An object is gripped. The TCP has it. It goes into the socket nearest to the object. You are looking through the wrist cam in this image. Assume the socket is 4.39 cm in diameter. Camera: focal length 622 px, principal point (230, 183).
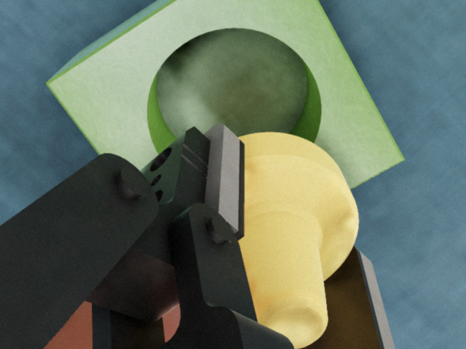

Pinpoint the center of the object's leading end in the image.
(264, 204)
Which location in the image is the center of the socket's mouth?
(234, 116)
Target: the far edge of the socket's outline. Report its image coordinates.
(246, 195)
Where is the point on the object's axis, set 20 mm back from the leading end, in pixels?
(272, 252)
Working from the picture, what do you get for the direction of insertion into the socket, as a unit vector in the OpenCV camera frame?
[-0.02, -0.38, 0.92]
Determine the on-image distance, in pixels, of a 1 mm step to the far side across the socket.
3.8
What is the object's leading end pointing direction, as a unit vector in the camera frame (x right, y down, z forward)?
[-0.04, -0.52, 0.85]
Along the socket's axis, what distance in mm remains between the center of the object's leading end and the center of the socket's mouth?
7.2 mm
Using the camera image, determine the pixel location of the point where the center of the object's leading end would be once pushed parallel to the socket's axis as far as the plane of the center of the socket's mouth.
(262, 193)
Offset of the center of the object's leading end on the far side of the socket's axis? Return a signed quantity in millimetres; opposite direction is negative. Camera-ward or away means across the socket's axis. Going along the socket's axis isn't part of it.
22.0
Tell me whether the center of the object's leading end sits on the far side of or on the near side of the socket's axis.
Far side
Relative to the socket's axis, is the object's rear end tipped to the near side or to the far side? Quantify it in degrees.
Far side, 9°
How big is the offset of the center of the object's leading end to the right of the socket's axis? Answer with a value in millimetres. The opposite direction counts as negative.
4.5
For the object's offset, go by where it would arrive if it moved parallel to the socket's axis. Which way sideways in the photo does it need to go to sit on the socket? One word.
left
